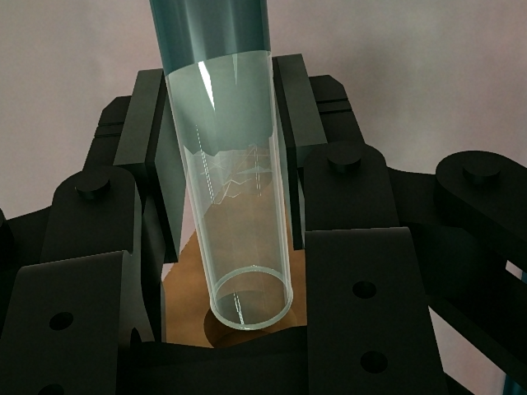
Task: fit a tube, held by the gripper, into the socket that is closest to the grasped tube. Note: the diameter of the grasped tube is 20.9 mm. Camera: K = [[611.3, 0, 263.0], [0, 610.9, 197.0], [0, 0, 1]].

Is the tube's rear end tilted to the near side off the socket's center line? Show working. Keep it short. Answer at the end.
Leading end at (251, 298)
50 mm back along its center line: (226, 127)
If it were straight, that would be at (254, 123)
The difference has a component of 3.5 px to the near side
At about 2.43 px/mm, that's 3.5 / 2.43 = 1.4 mm
Its rear end leans asin(1.4 / 50) = 2° that way, so its leading end points to the far side
Final answer: Yes
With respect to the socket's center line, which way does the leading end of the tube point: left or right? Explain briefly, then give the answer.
Leading end at (251, 298)
50 mm back along its center line: (226, 127)
If it were straight, that would be at (254, 123)
The difference has a component of 27.8 px left
At about 4.95 px/mm, that's 27.8 / 4.95 = 5.6 mm
Its rear end leans asin(5.6 / 50) = 6° that way, so its leading end points right
Final answer: Right
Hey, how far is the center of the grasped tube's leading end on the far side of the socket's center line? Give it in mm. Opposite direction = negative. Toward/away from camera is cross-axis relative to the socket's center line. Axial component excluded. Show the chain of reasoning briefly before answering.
Leading end at (251, 298), socket at (250, 323)
Gap along the axis ≈ 6.9 mm
Pushed straight in, it lands at (251, 317)
Its miss has a component of 5.7 px to the far side
Scale that way ≈ 2.92 px/mm
Offset = 5.7 / 2.92 = 2.0 mm
Final answer: 2.0
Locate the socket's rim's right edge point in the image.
(297, 324)
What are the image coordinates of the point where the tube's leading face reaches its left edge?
(210, 301)
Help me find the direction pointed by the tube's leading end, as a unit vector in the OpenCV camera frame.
[0.09, 0.79, 0.61]
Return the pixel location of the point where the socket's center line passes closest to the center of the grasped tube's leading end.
(250, 304)
